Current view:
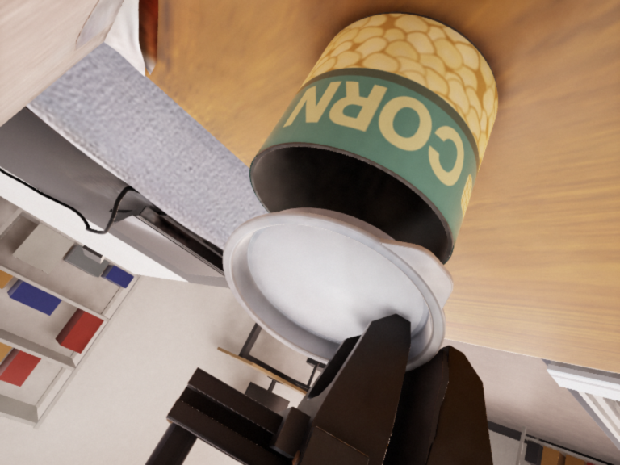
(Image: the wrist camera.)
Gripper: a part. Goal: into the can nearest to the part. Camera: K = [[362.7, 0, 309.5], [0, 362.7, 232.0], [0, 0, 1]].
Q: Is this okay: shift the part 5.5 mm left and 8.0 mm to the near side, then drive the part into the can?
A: No. Swing the part's tail end 19 degrees to the far side, pivoting on its leading end. Then make that move, and guide it straight in.
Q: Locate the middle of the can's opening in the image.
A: (343, 220)
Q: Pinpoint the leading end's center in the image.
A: (332, 285)
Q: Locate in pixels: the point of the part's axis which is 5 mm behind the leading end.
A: (327, 297)
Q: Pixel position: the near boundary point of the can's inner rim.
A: (367, 162)
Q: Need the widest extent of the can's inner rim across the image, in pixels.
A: 211 px
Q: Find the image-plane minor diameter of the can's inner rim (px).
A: 99 px
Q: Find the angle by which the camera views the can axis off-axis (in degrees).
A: 63 degrees
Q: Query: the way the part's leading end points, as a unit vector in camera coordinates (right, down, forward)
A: [0.38, -0.63, 0.67]
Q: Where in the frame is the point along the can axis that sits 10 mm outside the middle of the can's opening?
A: (330, 247)
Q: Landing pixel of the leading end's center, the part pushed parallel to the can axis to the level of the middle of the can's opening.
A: (354, 238)
